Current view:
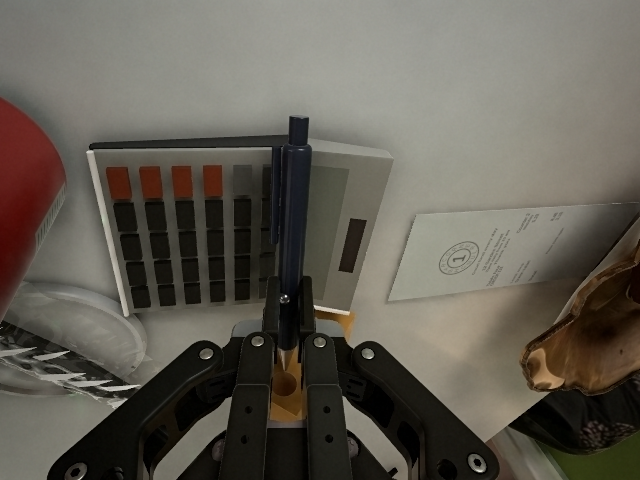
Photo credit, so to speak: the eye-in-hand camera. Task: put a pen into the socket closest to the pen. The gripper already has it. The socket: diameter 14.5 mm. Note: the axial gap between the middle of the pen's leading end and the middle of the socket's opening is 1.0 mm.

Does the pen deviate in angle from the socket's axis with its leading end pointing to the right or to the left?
right

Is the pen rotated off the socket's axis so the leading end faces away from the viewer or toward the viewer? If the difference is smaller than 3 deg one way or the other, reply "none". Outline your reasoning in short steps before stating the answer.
If it were straight, the pen would be seen about 32° from end-on
It's seen about 44° from end-on
Its tail end leans 44 - 32 = 12° away from the viewer, so its leading end points toward the viewer
Answer: toward

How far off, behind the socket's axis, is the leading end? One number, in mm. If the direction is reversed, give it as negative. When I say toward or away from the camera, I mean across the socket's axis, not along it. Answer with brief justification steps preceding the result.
Leading end at [285, 369], socket at [283, 383]
Gap along the axis ≈ 1.0 mm
Pushed straight in, it lands at [285, 370]
Its miss has a component of 13.0 px away from the viewer
Scale that way ≈ 1.64 px/mm
Offset = 13.0 / 1.64 = 7.9 mm
Answer: 7.9
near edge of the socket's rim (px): [282, 396]
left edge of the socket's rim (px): [270, 382]
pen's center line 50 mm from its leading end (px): [289, 297]
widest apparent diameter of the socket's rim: 26 px
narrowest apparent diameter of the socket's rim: 24 px
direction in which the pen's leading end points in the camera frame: [-0.08, 0.89, 0.44]
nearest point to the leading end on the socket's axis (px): [283, 382]
